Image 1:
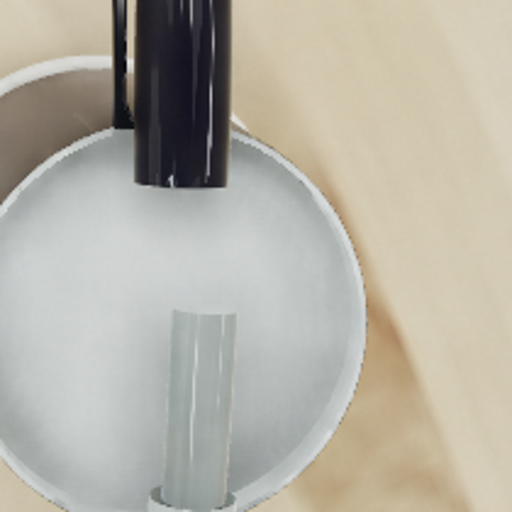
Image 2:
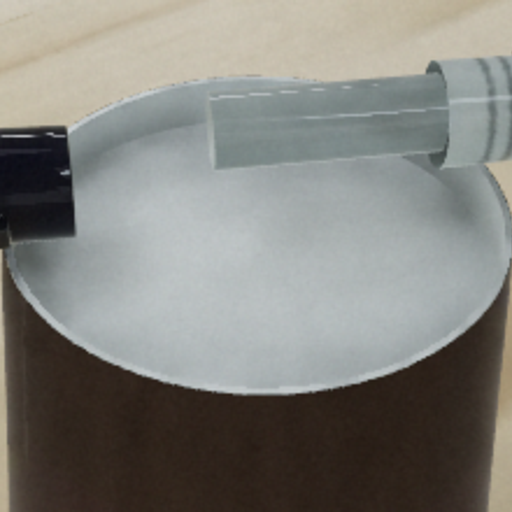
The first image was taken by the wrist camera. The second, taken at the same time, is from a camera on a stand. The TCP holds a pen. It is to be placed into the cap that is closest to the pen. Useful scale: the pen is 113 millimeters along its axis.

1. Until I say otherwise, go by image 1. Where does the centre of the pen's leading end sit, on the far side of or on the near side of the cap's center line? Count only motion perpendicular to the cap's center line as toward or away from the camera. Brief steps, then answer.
Image 1: leading end at [204, 309], cap at [180, 185]
Image 2: leading end at [210, 131], cap at [72, 181]
Let g be the gap along the axis, d the offset away from image 1's camera, and s the offset to the right in image 1
s ≈ 3.8 mm
In image 1 it looks 16.4 mm out along the axis: 1.0 g - 0.08 d = 16.4
In image 2 it looks -4.6 mm across the axis (down is positive): 0.67 d - 0.74 s = -4.6
Solving: g = 16.2 mm, d = -2.7 mm
Answer: near side

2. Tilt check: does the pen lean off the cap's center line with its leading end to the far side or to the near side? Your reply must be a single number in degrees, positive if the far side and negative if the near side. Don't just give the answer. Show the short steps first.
Leading end at [204, 309]
20 mm back along its center line: [196, 452]
If it were straight, that would be at [196, 450]
The difference has a component of 1.5 px to the near side
At about 2.19 px/mm, that's 1.5 / 2.19 = 0.7 mm
Its back end leans asin(0.7 / 20) = 2° that way, so its leading end points to the far side
Answer: +2

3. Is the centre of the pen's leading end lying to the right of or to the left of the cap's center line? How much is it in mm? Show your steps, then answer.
Leading end at [204, 309], cap at [180, 185]
Gap along the axis ≈ 16.3 mm
Pushed straight in, it lands at [209, 188]
Its miss has a component of 28.8 px right
Scale that way ≈ 7.53 px/mm
Offset = 28.8 / 7.53 = 3.8 mm
Answer: 3.8 mm right

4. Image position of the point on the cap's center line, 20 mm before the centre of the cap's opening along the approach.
[175, 330]

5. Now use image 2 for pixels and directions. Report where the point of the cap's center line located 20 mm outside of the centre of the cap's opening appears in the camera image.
[245, 170]

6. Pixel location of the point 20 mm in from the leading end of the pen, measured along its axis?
[380, 117]

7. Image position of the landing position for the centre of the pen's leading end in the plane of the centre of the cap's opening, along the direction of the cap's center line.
[68, 140]
